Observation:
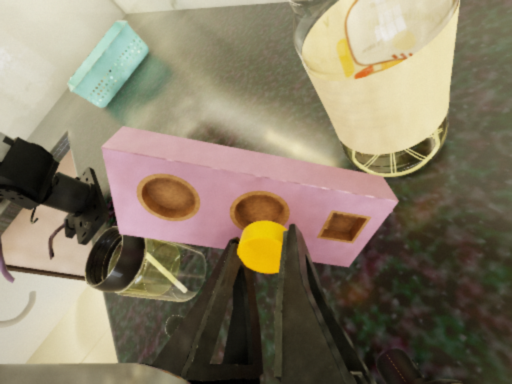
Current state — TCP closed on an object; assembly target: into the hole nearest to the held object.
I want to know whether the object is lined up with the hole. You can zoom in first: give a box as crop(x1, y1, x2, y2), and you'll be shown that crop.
crop(210, 170, 320, 280)
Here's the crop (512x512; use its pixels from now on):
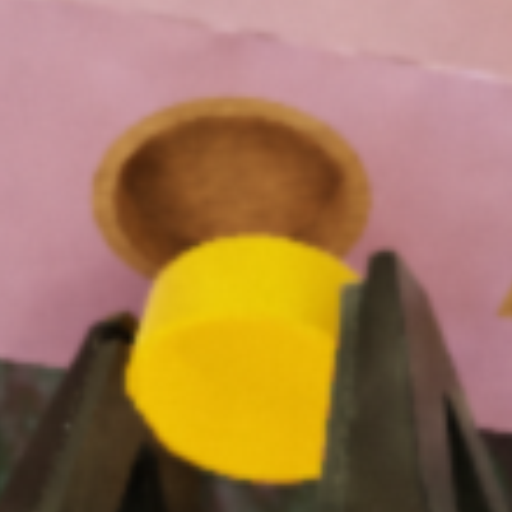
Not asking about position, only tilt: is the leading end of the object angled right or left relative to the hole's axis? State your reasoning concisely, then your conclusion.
Leading end at (266, 318)
10 mm back along its center line: (256, 383)
If it were straight, that would be at (268, 386)
The difference has a component of 12.3 px left
At about 8.81 px/mm, that's 12.3 / 8.81 = 1.4 mm
Its back end leans asin(1.4 / 10) = 8° that way, so its leading end points right
So: right
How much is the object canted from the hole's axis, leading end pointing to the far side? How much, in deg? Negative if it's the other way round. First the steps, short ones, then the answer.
Leading end at (266, 318)
10 mm back along its center line: (256, 383)
If it were straight, that would be at (268, 386)
The difference has a component of 2.0 px to the near side
At about 5.5 px/mm, that's 2.0 / 5.5 = 0.4 mm
Its back end leans asin(0.4 / 10) = 2° that way, so its leading end points to the far side
So: 2
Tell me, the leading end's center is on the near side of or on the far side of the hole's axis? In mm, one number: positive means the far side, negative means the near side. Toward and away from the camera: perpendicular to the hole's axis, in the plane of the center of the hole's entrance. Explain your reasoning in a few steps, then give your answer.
Leading end at (266, 318), hole at (230, 205)
Gap along the axis ≈ 16.6 mm
Pushed straight in, it lands at (264, 220)
Its miss has a component of 15.3 px to the far side
Scale that way ≈ 5.48 px/mm
Offset = 15.3 / 5.48 = 2.8 mm
So: 2.8
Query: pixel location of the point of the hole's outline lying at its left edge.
(113, 206)
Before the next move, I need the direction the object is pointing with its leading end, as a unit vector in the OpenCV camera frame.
[0.16, -0.59, 0.79]
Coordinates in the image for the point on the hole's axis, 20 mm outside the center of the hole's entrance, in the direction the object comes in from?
(229, 324)
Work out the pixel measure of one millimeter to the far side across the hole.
5.5
